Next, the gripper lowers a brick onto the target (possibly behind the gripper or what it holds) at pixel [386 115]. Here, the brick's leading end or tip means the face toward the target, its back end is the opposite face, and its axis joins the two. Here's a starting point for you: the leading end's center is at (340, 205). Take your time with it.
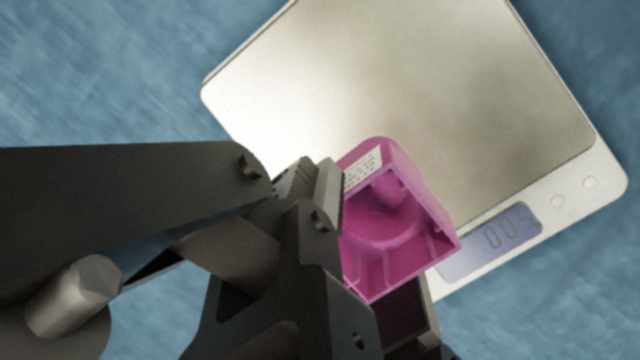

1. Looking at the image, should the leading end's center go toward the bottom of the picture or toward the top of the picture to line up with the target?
Up
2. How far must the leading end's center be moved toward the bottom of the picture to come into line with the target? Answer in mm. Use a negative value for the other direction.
-31.4
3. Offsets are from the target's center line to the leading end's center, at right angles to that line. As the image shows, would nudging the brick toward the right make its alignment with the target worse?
No
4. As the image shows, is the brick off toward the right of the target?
No
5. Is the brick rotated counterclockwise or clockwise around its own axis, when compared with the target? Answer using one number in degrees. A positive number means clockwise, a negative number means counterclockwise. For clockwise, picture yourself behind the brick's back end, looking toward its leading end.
-1.1
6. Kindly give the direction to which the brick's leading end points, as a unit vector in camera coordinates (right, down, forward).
[0.08, -0.40, 0.91]
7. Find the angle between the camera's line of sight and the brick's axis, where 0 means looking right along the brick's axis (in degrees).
27.2
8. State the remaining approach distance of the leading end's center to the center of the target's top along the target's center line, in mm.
Unclear from nearly end-on: roughly 0 to 16 mm. A look from the side would help.
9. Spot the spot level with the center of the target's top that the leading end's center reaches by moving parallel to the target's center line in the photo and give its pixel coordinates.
(341, 200)
